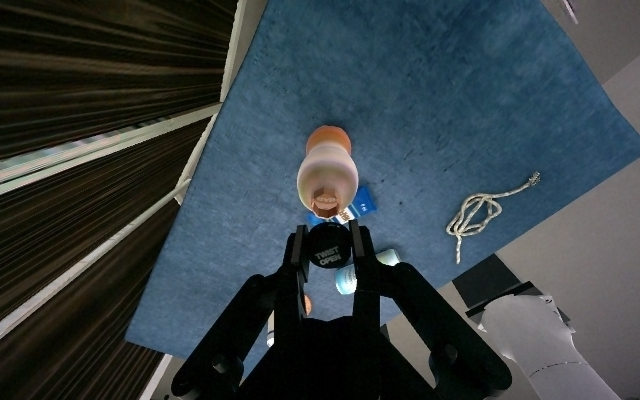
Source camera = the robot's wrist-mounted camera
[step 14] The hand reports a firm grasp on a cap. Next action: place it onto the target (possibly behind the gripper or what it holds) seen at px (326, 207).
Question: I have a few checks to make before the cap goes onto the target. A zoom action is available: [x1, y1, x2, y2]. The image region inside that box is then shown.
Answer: [260, 170, 360, 270]
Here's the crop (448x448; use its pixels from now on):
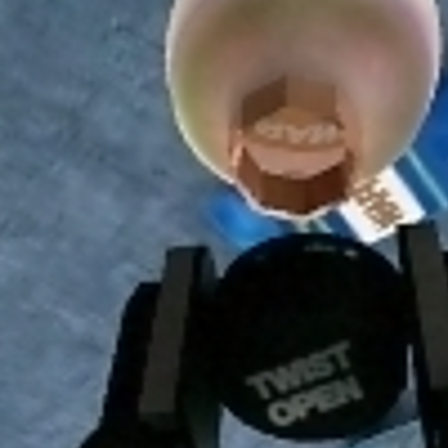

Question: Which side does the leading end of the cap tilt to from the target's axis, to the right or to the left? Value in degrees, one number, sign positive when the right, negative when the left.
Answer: 0

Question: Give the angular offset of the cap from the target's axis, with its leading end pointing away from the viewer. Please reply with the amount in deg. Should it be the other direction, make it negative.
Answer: -4

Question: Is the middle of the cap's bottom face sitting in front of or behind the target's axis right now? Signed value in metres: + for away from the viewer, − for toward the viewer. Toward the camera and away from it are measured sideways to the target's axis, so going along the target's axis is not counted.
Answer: 0.0058

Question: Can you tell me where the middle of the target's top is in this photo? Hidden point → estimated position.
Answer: (296,166)

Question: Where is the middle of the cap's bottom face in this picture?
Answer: (311,305)

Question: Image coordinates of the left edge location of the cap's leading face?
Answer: (214,305)

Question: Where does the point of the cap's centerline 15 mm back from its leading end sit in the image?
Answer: (311,372)

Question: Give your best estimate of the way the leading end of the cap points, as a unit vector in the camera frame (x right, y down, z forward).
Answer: [0.03, -0.56, 0.82]

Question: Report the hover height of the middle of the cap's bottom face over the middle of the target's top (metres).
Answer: 0.0351 m

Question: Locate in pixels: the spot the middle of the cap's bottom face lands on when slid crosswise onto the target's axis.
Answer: (295,279)

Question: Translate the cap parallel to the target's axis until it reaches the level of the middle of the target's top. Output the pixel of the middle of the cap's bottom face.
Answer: (309,190)
